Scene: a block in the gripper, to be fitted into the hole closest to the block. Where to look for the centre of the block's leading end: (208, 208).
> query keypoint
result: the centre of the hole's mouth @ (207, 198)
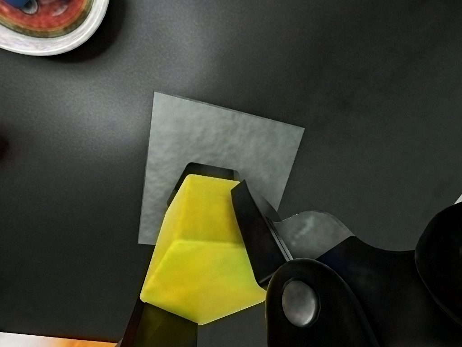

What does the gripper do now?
Tilt the block's tail end 7.5° towards the camera, pivoting on its leading end. Then slide it straight in.
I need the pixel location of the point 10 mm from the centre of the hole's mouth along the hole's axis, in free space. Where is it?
(208, 206)
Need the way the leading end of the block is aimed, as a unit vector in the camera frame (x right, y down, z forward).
[-0.13, -0.43, 0.89]
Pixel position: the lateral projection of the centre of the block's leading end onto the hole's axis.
(208, 208)
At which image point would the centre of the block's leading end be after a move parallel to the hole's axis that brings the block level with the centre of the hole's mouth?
(208, 197)
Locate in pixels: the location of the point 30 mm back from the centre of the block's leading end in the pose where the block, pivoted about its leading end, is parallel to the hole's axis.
(211, 251)
